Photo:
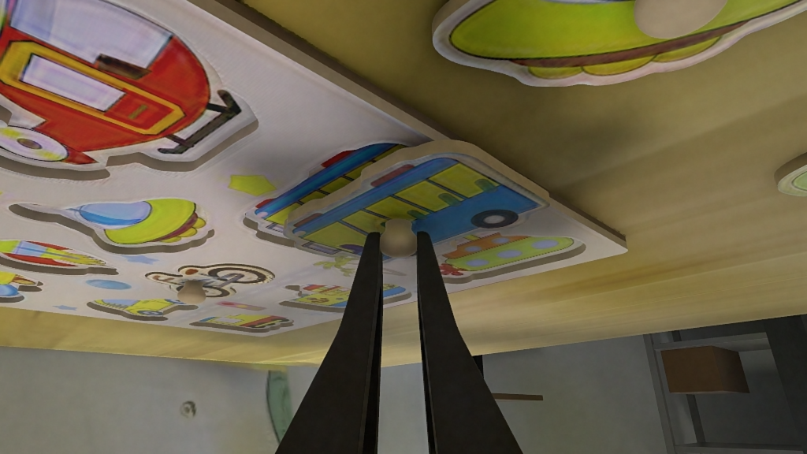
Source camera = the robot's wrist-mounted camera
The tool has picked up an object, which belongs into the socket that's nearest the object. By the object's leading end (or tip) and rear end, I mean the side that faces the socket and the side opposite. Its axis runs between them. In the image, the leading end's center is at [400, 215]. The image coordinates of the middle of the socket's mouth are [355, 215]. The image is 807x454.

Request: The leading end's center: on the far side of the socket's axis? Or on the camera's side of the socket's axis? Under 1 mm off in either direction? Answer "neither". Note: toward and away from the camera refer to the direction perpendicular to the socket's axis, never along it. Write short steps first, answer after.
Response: Leading end at [400, 215], socket at [355, 215]
Gap along the axis ≈ 2.4 mm
Pushed straight in, it lands at [400, 208]
Its miss has a component of 8.0 px towards the camera
Scale that way ≈ 1.34 px/mm
Offset = 8.0 / 1.34 = 6.0 mm
Answer: camera's side
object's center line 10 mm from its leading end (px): [400, 246]
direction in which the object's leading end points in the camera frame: [0.00, -0.92, 0.39]
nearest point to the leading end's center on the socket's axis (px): [355, 222]
